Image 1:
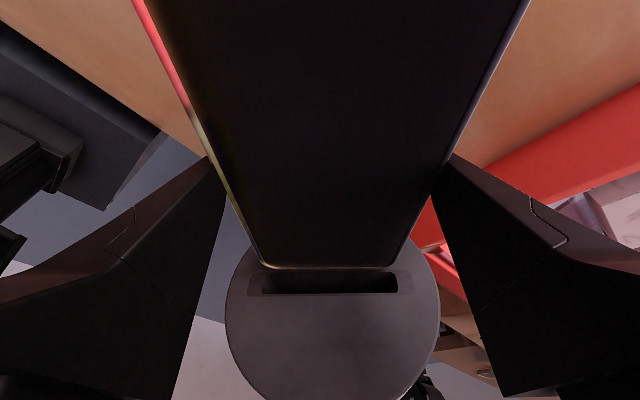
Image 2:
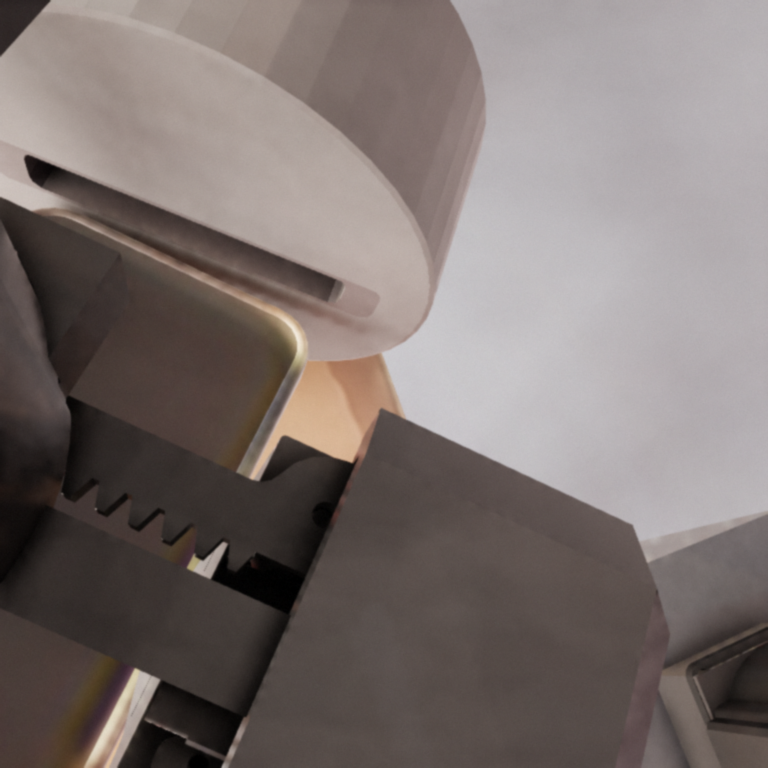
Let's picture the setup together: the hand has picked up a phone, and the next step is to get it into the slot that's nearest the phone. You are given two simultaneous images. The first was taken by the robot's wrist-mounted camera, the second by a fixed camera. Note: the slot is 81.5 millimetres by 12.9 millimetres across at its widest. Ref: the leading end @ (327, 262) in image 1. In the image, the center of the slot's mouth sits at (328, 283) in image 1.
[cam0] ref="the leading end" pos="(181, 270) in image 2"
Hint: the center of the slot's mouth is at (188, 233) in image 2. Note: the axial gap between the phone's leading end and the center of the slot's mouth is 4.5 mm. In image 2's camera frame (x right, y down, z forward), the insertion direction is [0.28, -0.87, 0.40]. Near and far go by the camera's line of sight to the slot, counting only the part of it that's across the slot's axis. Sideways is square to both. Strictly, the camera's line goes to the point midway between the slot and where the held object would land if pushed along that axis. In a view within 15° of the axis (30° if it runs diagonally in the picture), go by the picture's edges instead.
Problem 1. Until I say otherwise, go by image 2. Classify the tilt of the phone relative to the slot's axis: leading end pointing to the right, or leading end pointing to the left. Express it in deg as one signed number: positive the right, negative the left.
+7
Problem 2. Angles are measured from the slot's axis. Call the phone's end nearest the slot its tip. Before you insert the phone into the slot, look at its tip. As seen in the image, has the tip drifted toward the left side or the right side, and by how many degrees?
The right side, 7 degrees
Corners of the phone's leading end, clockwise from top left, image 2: (59, 200), (302, 315), (295, 335), (63, 225)
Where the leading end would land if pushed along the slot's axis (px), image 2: (188, 256)
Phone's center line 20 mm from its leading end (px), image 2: (142, 328)
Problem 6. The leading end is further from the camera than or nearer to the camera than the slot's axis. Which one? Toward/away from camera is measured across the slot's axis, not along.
Further
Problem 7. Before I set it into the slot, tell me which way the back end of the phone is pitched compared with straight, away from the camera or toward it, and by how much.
Toward the camera by 5°
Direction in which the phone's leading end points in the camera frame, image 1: [0.02, 0.61, 0.79]
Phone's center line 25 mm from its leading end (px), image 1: (327, 243)
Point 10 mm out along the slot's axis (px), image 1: (326, 275)
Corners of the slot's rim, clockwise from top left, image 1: (264, 274), (395, 271), (398, 292), (260, 294)
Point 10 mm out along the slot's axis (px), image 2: (172, 266)
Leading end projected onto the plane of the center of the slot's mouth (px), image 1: (328, 265)
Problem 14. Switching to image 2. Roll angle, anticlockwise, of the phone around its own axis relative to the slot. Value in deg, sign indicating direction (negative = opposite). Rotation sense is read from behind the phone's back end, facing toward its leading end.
+1
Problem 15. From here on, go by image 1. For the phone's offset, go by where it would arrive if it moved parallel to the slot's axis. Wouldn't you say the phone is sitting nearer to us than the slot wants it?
No
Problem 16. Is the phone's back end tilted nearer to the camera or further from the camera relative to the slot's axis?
Nearer
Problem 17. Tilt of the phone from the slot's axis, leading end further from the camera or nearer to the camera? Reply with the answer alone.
Further
